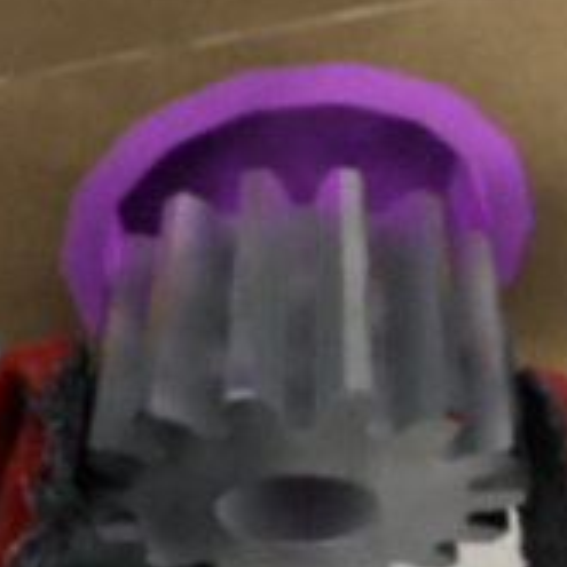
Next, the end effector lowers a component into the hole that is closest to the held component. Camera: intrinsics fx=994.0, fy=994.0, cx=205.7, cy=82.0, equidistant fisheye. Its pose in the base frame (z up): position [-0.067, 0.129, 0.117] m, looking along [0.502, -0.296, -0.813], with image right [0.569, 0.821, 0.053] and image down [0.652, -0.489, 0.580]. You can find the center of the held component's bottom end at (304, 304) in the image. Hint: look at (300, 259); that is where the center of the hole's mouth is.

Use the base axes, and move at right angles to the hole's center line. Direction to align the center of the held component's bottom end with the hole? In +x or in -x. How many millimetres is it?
+x, 1 mm

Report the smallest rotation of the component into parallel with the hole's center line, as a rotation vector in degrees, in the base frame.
[-8, 1, 0]

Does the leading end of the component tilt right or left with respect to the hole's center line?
Right

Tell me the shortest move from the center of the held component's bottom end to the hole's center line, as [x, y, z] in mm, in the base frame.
[0.7, 0.1, 0.0]
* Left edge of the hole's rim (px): (108, 290)
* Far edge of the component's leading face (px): (323, 408)
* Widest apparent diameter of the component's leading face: 393 px
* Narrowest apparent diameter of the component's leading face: 244 px
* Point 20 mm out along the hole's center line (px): (324, 402)
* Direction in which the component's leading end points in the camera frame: [0.08, -0.63, 0.77]

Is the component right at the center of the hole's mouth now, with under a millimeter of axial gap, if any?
No
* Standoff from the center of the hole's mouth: 7 mm
